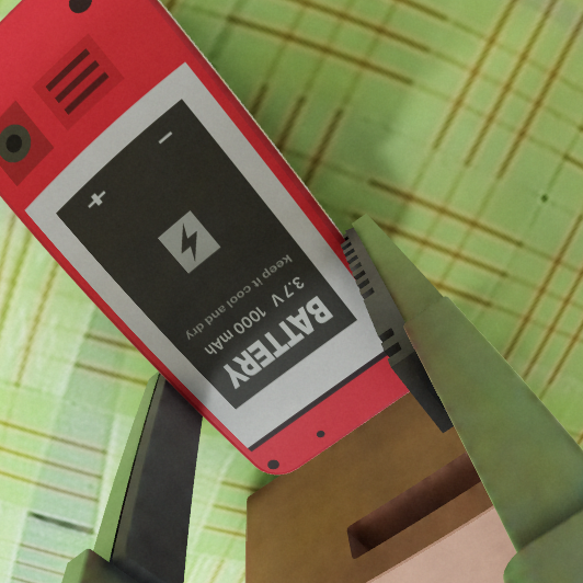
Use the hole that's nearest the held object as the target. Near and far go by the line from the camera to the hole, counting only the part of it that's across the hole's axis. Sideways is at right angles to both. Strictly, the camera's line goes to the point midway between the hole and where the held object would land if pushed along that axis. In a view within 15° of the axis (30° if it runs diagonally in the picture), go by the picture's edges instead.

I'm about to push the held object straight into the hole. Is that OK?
Yes. It's lined up and straight, so guide it straight in.

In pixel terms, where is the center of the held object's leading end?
[351, 417]

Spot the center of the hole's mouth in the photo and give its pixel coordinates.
[422, 498]

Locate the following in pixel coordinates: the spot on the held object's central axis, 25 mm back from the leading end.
[282, 339]

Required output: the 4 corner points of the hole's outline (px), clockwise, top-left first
[346, 527], [490, 435], [507, 464], [352, 560]

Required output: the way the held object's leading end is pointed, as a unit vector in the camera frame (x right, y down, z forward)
[0.55, 0.68, 0.48]

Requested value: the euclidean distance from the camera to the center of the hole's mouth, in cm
14.8 cm

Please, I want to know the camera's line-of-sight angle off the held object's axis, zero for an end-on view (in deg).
61 degrees

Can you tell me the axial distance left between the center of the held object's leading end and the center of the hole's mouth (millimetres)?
32 mm

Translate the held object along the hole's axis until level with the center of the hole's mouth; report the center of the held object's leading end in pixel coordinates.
[422, 499]

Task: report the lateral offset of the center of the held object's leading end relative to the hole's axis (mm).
0 mm
